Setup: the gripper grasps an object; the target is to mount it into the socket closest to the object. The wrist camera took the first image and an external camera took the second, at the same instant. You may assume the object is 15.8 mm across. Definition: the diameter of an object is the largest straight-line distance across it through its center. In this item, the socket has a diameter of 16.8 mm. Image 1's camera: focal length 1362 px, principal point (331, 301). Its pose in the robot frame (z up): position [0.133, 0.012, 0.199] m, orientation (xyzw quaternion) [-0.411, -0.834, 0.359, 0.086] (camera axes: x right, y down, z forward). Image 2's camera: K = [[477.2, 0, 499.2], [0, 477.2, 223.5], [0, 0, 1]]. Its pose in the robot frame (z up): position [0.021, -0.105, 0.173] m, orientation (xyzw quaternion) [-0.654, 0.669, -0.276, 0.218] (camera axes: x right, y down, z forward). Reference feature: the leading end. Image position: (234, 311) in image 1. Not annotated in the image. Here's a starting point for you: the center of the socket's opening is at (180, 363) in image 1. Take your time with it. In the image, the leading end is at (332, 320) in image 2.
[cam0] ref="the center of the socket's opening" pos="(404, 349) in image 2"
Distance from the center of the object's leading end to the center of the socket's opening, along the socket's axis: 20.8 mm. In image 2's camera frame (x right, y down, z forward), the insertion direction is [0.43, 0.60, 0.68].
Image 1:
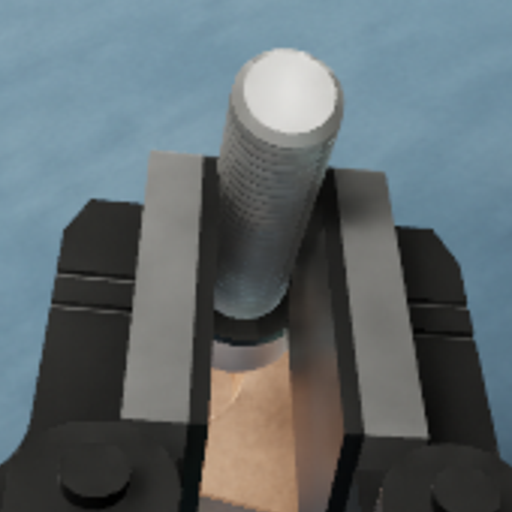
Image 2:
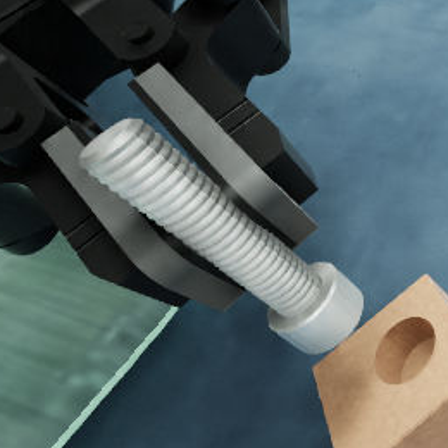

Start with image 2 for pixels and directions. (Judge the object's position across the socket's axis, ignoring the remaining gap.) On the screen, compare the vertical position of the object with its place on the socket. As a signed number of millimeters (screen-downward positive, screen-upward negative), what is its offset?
+3.8 mm
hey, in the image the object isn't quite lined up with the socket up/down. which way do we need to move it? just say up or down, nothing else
up
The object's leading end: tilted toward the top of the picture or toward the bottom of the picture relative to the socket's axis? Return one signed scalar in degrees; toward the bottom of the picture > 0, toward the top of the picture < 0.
3
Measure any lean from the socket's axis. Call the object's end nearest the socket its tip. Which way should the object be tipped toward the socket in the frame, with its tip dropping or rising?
rising
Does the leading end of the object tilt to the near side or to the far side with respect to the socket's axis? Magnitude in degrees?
Far side, 1°
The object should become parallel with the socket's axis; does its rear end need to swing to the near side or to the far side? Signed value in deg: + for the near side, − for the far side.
-1
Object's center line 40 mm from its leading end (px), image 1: (276, 146)
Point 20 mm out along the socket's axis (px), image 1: (200, 308)
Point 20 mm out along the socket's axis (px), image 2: (349, 308)
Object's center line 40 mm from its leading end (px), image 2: (165, 185)
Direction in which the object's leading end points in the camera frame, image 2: [0.39, 0.64, 0.67]
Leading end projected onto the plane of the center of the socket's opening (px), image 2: (392, 361)
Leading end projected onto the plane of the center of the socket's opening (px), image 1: (210, 368)
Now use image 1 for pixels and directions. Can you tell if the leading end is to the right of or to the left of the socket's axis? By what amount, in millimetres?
Right, 3.8 mm
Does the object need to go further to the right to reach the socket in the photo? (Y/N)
N
